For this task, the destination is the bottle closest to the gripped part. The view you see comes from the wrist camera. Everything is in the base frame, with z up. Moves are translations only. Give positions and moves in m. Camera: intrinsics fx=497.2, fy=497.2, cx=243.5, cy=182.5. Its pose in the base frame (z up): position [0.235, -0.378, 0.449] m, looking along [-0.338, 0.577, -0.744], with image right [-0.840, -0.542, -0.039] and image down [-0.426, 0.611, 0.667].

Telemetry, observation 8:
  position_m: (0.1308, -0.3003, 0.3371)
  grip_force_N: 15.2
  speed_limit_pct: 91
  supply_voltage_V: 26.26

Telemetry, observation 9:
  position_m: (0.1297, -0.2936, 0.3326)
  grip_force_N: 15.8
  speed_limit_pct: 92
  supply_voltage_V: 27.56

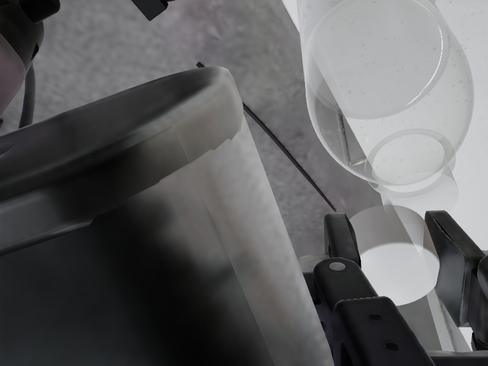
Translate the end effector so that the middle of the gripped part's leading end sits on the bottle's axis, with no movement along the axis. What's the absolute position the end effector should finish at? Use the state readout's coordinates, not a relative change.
(0.1218, -0.3068, 0.3326)
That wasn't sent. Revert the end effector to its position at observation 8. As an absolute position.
(0.1308, -0.3003, 0.3371)
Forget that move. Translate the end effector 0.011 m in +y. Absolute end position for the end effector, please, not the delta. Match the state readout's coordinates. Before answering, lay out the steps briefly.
Now at (0.1297, -0.2936, 0.3326)
Move by (0.0000, 0.0110, 0.0000)
x: 0.1297 + 0.0000 = 0.1297
y: -0.2936 + 0.0110 = -0.2826
z: 0.3326 + 0.0000 = 0.3326
Final answer: (0.1297, -0.2826, 0.3326)
